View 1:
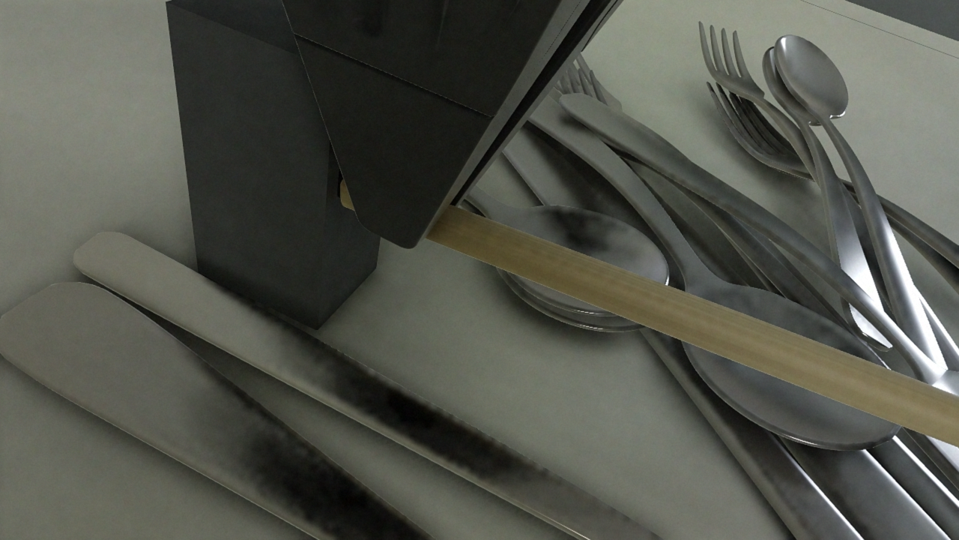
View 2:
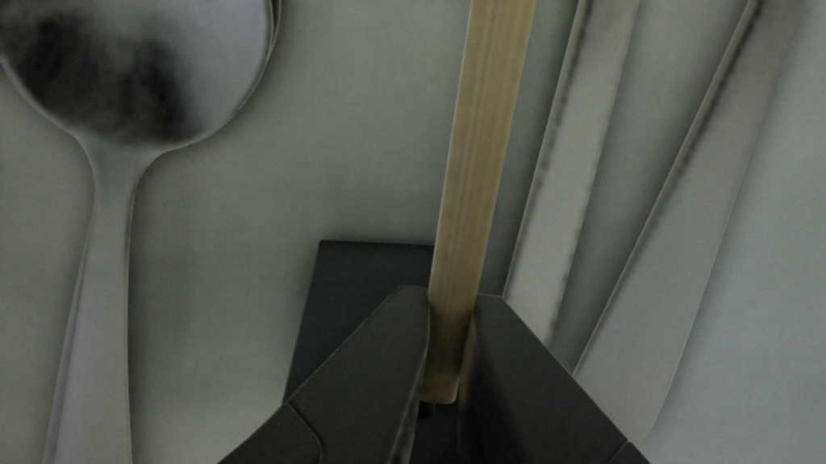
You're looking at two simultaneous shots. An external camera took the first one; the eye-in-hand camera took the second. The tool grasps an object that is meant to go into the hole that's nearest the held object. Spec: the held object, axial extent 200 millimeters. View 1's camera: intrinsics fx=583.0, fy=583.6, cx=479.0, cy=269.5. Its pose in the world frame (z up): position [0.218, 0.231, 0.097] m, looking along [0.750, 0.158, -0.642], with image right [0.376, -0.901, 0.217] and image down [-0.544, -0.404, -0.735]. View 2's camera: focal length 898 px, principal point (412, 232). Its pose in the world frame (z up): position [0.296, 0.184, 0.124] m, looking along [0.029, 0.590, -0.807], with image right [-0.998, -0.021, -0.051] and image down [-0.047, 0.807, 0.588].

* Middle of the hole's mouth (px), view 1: (349, 174)
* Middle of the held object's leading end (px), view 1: (348, 187)
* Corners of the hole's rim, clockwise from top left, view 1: (339, 164), (363, 147), (359, 182), (336, 201)
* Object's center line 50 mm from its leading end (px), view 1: (616, 290)
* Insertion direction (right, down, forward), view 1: [-0.90, -0.40, 0.16]
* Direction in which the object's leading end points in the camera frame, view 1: [-0.89, -0.36, 0.29]
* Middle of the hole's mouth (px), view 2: (406, 397)
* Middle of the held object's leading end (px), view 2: (435, 389)
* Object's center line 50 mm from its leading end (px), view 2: (488, 85)
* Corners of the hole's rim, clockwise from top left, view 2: (380, 375), (435, 378), (433, 420), (375, 417)
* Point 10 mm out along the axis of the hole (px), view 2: (407, 345)
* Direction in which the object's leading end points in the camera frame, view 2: [-0.09, 0.73, 0.68]
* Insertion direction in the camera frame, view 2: [-0.02, 0.81, 0.59]
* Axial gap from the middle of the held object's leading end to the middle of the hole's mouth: 2.1 mm
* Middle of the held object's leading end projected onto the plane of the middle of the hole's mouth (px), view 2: (434, 399)
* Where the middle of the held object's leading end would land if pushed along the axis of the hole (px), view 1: (337, 182)

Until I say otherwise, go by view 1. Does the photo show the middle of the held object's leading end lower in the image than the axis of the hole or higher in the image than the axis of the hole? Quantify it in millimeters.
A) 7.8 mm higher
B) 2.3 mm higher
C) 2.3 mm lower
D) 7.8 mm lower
C

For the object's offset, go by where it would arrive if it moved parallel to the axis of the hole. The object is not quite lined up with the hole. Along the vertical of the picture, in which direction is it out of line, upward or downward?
Downward

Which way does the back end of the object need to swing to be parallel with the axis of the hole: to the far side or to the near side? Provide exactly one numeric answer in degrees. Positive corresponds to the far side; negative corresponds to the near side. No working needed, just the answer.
+7

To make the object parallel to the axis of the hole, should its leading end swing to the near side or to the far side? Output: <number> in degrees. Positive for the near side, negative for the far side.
+7

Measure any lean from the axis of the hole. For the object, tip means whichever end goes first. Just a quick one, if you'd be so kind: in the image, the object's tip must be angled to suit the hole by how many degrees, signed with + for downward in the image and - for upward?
-3°

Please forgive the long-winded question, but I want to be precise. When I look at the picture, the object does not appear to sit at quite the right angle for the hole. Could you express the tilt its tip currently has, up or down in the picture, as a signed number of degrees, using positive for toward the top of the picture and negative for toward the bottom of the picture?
-3°

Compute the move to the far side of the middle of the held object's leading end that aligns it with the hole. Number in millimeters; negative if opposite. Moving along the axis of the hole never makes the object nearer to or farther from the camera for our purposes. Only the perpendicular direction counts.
+3.2

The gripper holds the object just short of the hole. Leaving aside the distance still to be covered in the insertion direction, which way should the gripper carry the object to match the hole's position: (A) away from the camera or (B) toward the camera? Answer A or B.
A

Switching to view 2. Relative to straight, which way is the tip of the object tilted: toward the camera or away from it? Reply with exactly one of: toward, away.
away

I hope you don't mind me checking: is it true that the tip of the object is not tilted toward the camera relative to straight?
Yes
